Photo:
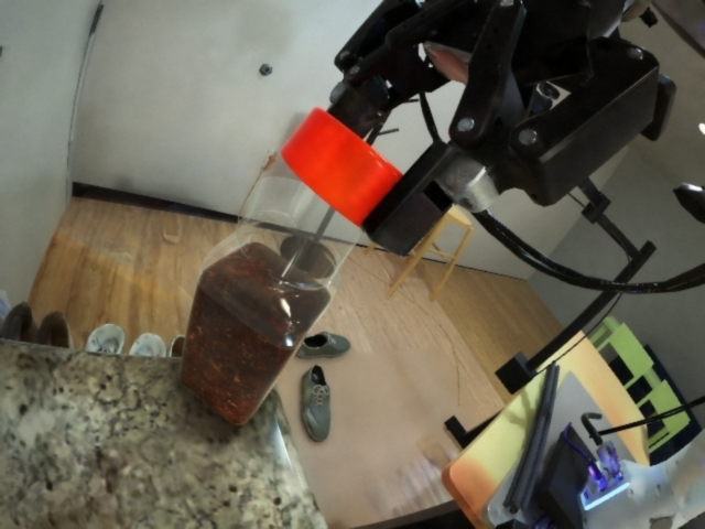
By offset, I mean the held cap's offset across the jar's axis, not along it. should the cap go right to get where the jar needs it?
no
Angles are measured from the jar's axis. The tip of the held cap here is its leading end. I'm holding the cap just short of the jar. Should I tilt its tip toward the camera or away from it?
Away from the camera.
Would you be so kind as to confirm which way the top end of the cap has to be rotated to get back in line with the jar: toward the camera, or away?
Toward
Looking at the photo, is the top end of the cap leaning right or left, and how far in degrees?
Right, 10°
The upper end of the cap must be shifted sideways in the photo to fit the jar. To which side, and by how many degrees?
Left, 10°
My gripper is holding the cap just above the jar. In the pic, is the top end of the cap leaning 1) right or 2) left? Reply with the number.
1
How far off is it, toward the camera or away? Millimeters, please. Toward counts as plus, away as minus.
+6.2 mm
